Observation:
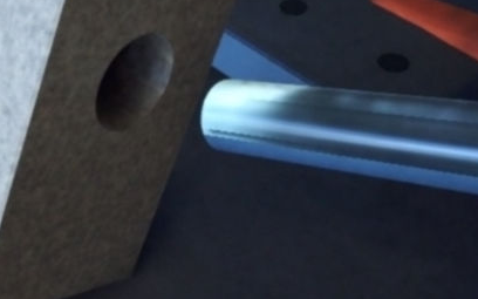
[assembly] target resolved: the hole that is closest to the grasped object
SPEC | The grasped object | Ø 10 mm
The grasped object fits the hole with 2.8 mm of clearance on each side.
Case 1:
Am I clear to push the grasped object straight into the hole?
No. Tilt the grasped object's tail end 18° down in the image and 13° farther from the camera, pivoting on its leading end. Shift the grasped object 2.6 mm down in the image and 5.1 mm closer to the camera. Then guide it straight in.
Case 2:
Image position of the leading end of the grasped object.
x=222, y=114
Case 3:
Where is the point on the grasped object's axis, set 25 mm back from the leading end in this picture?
x=390, y=136
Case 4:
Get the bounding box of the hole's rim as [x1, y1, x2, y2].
[95, 32, 172, 131]
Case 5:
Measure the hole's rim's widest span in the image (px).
110 px
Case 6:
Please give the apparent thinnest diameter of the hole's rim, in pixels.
61 px
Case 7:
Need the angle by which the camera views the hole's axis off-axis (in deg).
56°
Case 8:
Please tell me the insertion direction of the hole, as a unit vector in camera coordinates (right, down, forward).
[-0.63, -0.50, 0.59]
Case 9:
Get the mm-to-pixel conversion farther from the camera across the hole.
3.9
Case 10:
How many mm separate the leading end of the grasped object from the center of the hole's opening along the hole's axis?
12.0 mm
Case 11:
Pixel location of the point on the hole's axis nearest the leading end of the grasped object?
x=197, y=121
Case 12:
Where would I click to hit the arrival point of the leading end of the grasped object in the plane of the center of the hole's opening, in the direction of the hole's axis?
x=160, y=77
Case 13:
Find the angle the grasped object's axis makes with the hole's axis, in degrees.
22°
